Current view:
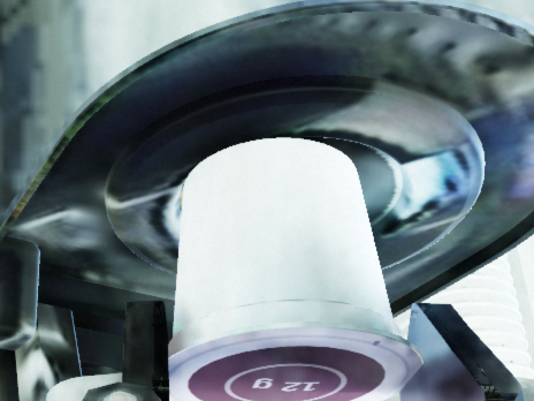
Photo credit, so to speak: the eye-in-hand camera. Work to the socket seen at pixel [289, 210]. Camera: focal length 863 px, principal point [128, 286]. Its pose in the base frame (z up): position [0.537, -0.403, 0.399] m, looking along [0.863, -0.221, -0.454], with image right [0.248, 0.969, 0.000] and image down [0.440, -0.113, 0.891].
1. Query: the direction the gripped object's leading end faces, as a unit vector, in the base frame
[-0.02, 0.00, -1.00]

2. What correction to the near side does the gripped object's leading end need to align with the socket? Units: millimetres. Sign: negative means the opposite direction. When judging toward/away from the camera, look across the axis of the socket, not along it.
-15.6

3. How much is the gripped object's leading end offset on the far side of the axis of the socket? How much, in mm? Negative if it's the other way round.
-15.6

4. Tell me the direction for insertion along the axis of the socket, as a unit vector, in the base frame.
[0.00, 0.00, -1.00]

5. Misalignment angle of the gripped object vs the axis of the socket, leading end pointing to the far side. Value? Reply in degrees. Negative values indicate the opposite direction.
-1

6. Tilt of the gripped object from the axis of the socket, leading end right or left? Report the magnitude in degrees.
0 degrees

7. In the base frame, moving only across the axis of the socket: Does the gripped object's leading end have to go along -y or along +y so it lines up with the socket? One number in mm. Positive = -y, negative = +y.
-3.2
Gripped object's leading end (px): [269, 185]
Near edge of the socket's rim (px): [284, 140]
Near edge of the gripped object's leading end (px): [263, 135]
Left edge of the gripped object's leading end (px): [183, 195]
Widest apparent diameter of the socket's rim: 243 px
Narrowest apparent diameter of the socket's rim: 124 px
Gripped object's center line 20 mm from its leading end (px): [276, 269]
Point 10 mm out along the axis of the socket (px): [293, 248]
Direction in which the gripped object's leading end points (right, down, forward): [0.00, -0.90, 0.44]
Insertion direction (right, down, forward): [0.00, -0.89, 0.45]
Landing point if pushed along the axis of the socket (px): [268, 175]
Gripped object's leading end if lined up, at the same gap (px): [290, 221]
